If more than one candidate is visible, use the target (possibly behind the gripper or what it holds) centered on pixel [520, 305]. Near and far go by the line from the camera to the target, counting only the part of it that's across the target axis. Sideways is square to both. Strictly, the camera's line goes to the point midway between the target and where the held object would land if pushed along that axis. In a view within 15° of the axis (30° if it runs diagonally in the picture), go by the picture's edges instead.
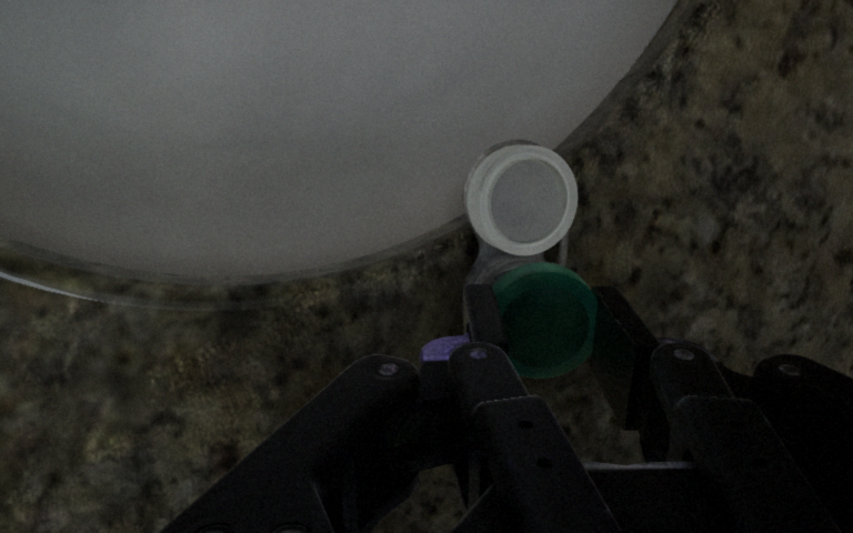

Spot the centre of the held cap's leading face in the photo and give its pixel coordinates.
[538, 314]

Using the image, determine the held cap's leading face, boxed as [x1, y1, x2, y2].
[482, 262, 593, 363]

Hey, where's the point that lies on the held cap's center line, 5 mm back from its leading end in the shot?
[541, 321]

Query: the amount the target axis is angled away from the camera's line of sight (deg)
30.3 deg

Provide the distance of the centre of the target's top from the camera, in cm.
18.3 cm

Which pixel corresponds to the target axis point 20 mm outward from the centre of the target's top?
[553, 326]

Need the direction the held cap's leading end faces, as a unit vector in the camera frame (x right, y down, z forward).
[-0.01, -0.33, 0.94]

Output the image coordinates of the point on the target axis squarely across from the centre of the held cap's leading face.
[536, 315]

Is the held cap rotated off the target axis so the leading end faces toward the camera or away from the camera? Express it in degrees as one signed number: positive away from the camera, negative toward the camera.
10.2
